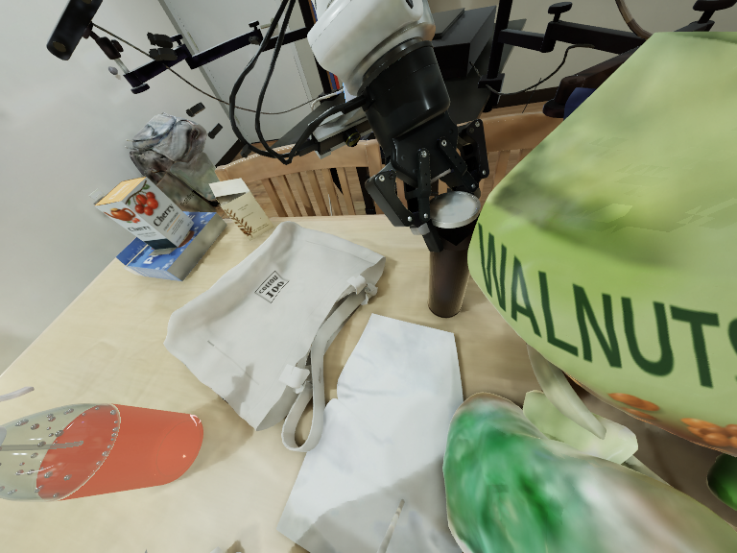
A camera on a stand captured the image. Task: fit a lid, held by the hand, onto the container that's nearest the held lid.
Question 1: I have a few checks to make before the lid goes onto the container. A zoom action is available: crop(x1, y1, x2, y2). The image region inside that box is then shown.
crop(400, 150, 510, 260)
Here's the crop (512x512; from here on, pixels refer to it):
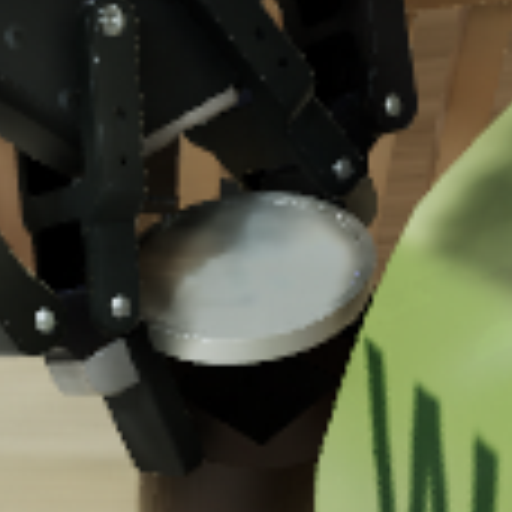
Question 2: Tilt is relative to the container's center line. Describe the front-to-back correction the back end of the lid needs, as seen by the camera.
Leaning toward the camera
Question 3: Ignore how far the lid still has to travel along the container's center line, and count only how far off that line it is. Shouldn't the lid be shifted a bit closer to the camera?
Yes
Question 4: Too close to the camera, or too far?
Too far.
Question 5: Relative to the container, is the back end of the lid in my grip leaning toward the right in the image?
No
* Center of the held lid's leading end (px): [240, 286]
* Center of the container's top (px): [254, 384]
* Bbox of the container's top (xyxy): [139, 309, 375, 468]
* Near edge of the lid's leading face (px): [228, 365]
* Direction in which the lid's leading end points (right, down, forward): [0.26, 0.63, 0.73]
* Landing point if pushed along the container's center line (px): [231, 359]
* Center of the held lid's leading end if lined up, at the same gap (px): [265, 311]
